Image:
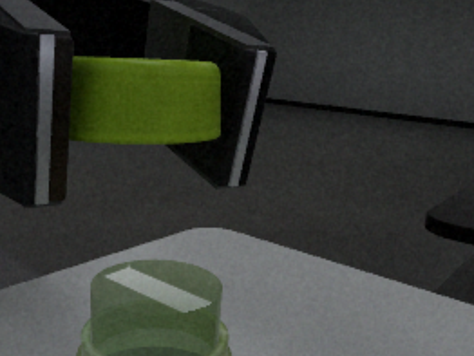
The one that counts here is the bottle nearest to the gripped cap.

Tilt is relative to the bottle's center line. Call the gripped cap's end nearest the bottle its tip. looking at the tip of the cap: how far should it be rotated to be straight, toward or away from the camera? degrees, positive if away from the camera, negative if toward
+3°

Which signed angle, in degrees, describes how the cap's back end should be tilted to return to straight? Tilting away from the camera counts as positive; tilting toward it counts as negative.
-3°

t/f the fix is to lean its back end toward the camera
true

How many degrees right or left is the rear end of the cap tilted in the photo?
2° left.

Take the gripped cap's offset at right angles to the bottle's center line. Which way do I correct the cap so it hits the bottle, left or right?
right
